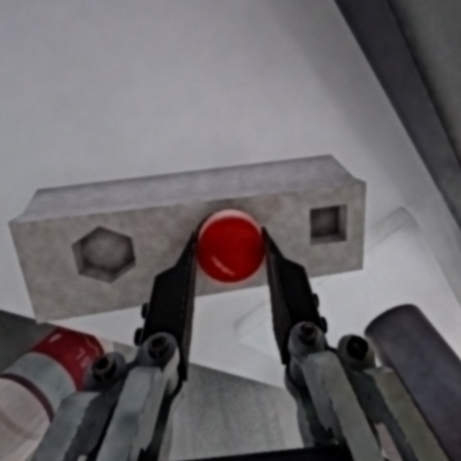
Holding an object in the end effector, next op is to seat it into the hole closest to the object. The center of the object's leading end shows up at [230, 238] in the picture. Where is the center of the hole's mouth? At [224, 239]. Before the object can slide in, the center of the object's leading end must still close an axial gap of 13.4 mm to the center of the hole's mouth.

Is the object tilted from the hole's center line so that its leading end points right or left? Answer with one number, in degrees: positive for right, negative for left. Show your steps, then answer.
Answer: Leading end at [230, 238]
10 mm back along its center line: [230, 247]
If it were straight, that would be at [233, 247]
The difference has a component of 2.0 px left
At about 2.13 px/mm, that's 2.0 / 2.13 = 0.9 mm
Its rear end leans asin(0.9 / 10) = 5° that way, so its leading end points right
Answer: +5
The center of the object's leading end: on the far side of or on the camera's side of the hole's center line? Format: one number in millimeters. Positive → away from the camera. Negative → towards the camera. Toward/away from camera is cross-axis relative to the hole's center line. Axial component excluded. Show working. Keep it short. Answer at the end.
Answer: Leading end at [230, 238], hole at [224, 239]
Gap along the axis ≈ 13.4 mm
Pushed straight in, it lands at [227, 228]
Its miss has a component of 9.2 px towards the camera
Scale that way ≈ 1.68 px/mm
Offset = 9.2 / 1.68 = 5.5 mm
Answer: -5.5
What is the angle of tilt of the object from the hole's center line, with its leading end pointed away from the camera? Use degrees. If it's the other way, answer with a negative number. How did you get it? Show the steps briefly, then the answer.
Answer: If it were straight, the object would be seen about 25° from end-on
It's seen about 24° from end-on
Its rear end leans 25 - 24 = 1° towards the camera, so its leading end points away from the camera
Answer: +1
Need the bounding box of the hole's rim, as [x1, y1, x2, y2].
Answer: [193, 210, 253, 266]
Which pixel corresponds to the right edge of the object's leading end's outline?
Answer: [260, 231]
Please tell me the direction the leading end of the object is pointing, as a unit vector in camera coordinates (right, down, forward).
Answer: [-0.10, -0.24, 0.97]
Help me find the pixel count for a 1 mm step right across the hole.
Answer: 1.8
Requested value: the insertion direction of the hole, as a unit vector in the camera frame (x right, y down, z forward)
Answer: [-0.20, -0.24, 0.95]
